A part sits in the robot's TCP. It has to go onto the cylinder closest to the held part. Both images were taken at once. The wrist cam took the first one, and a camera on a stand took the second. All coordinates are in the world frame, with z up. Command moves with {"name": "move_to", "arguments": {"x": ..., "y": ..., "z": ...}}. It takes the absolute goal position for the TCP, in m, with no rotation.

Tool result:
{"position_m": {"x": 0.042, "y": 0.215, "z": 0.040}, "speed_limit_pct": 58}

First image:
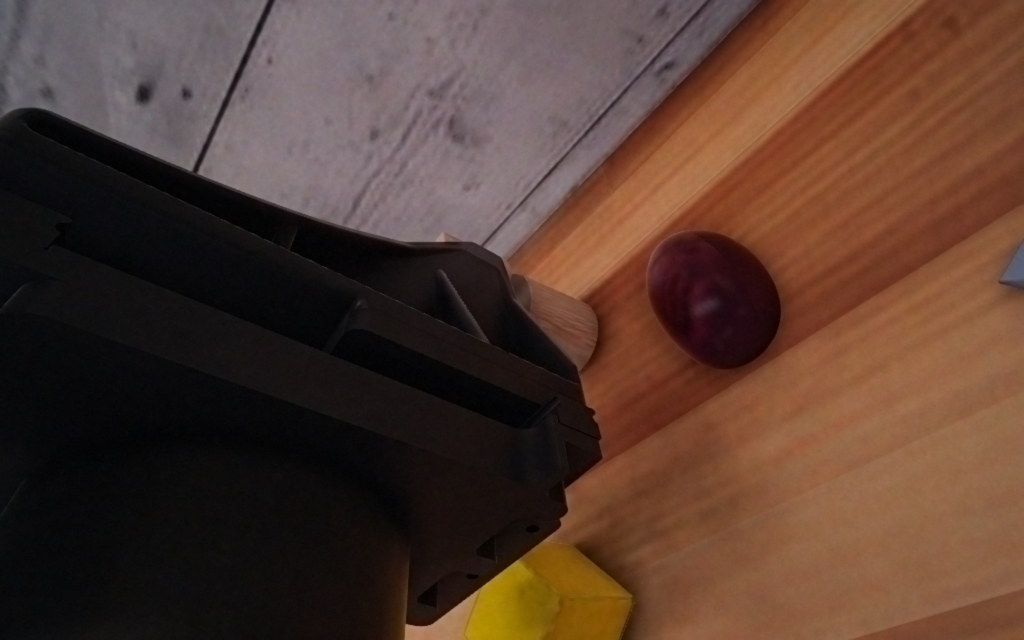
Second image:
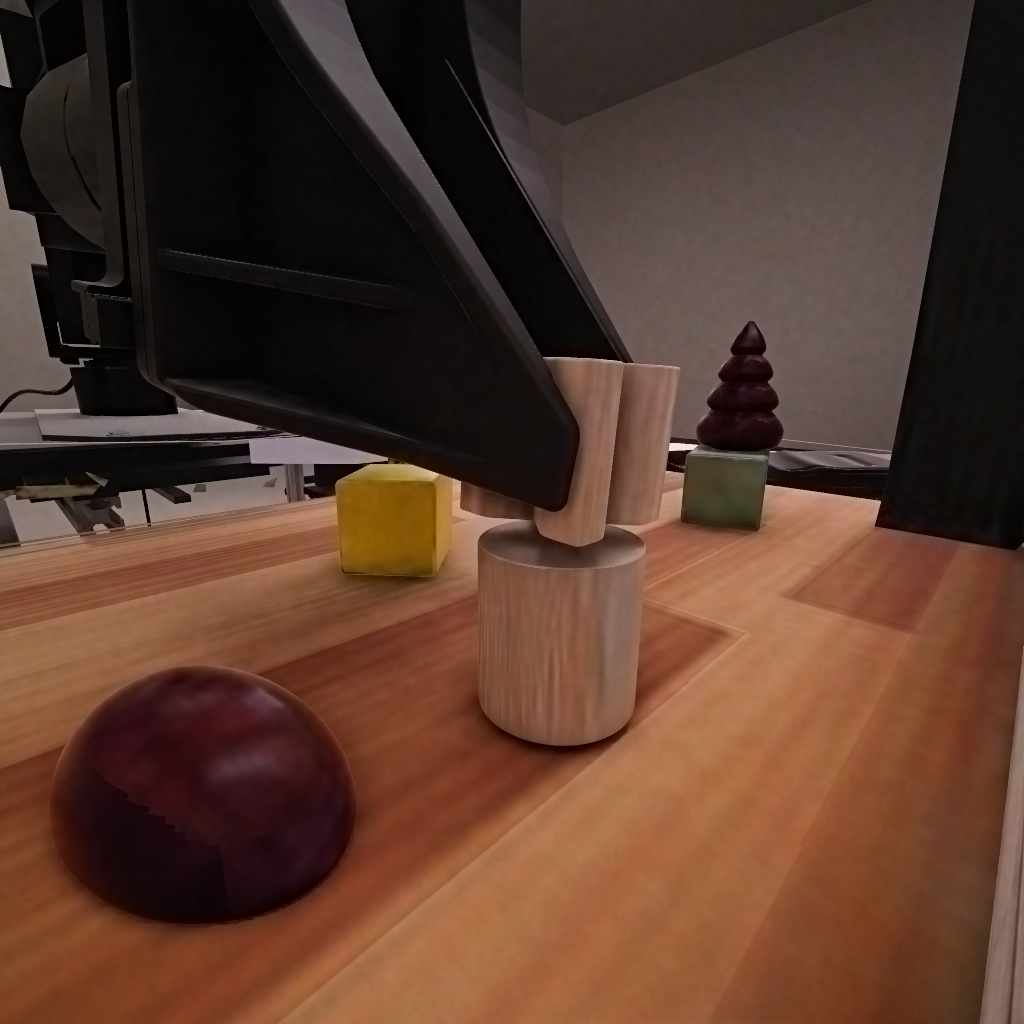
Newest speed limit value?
58%
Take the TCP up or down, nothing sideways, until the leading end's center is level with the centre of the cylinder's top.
{"name": "move_to", "arguments": {"x": 0.042, "y": 0.215, "z": 0.036}}
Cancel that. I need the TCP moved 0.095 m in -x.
{"name": "move_to", "arguments": {"x": -0.053, "y": 0.215, "z": 0.040}}
